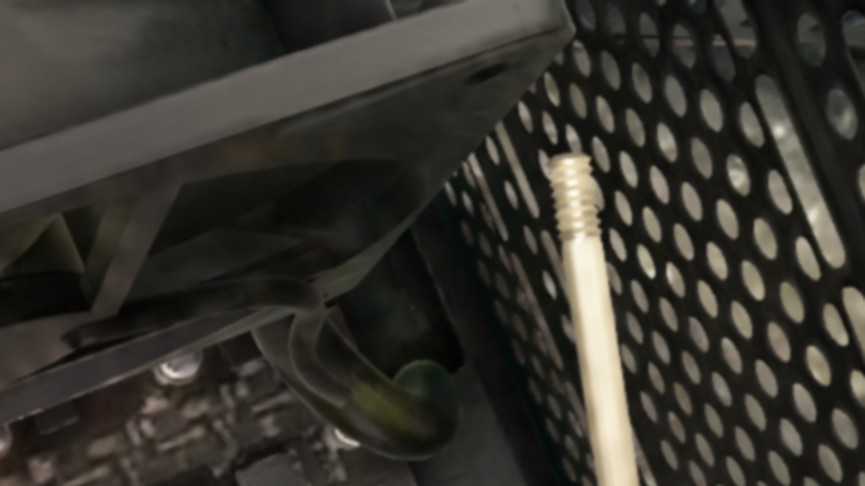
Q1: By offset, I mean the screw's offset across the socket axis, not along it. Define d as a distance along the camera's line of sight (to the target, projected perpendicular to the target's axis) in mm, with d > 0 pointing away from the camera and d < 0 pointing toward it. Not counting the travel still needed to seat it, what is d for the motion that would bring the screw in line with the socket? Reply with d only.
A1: 1.5

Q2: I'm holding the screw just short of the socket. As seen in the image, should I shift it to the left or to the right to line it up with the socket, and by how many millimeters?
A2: To the left, 3.2 mm

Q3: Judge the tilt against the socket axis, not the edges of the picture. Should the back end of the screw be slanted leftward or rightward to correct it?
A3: It should be slanted rightward.
